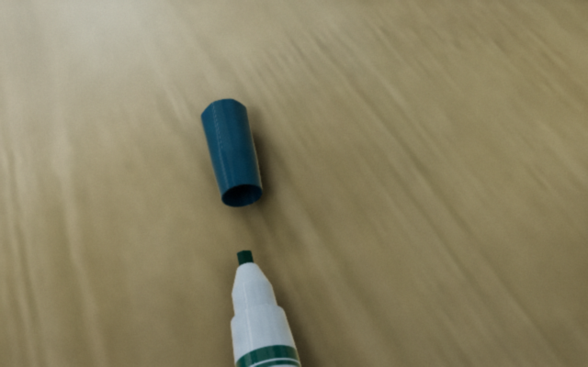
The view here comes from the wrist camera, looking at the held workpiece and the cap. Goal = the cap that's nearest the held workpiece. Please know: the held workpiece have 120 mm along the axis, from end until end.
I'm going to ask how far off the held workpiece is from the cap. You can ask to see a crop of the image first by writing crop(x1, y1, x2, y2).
crop(100, 140, 320, 360)
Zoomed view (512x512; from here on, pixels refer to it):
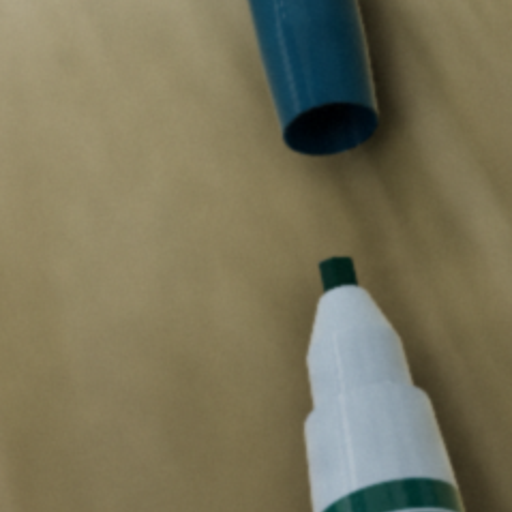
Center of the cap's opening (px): (331, 129)
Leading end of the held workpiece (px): (331, 256)
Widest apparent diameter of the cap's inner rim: 92 px
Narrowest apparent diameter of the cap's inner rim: 49 px
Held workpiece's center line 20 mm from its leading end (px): (358, 387)
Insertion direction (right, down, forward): [-0.23, -0.81, 0.53]
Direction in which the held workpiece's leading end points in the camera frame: [-0.23, -0.74, 0.63]
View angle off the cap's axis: 58 degrees
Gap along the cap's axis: 19 mm
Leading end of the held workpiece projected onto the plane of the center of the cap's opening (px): (305, 135)
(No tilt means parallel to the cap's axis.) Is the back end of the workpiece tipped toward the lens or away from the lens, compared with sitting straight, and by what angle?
Toward the lens, 7°
